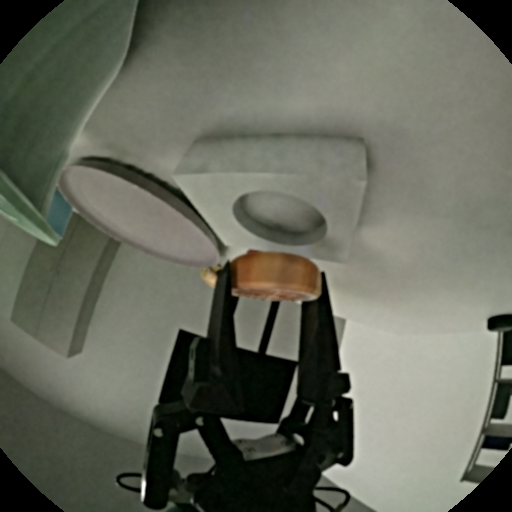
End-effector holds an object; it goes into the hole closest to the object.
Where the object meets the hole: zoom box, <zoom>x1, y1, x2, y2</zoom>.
<zoom>200, 140, 400, 340</zoom>
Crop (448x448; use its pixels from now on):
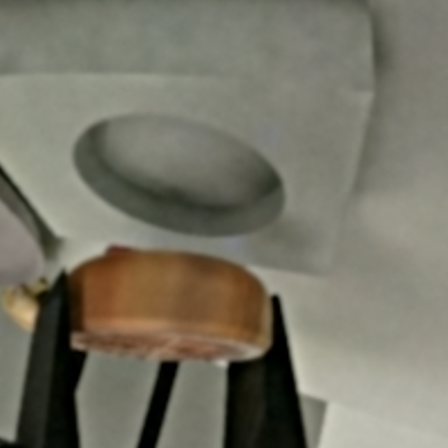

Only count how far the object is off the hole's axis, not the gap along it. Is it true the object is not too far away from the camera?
No

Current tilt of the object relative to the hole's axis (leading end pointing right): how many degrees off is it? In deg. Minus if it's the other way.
-11

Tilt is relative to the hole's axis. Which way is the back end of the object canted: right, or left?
It's canted right.

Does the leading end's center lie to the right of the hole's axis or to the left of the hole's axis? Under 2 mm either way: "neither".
Right

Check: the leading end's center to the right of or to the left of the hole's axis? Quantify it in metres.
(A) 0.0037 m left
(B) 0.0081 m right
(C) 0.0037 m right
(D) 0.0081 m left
C

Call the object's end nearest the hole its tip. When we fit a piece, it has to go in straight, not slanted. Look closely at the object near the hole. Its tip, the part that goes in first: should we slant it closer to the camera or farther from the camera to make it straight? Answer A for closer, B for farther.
B

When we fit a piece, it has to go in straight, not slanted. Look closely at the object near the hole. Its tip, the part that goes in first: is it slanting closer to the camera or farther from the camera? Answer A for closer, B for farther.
A

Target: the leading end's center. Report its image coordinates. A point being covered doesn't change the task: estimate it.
(166, 274)

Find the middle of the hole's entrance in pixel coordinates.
(176, 185)

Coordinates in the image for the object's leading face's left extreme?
(77, 267)

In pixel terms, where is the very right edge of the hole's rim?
(280, 214)

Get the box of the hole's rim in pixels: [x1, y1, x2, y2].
[72, 113, 285, 237]

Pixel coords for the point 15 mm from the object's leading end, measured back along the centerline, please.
(163, 329)

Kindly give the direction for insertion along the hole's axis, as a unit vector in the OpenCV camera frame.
[0.28, -0.90, 0.35]

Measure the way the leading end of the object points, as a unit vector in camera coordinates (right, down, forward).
[0.08, -0.95, 0.30]

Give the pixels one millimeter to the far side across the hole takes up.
1.8

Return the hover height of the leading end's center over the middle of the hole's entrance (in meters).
0.0232

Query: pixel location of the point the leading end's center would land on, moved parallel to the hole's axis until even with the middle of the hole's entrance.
(186, 201)

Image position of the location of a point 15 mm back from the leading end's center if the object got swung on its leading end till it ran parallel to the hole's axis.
(152, 327)
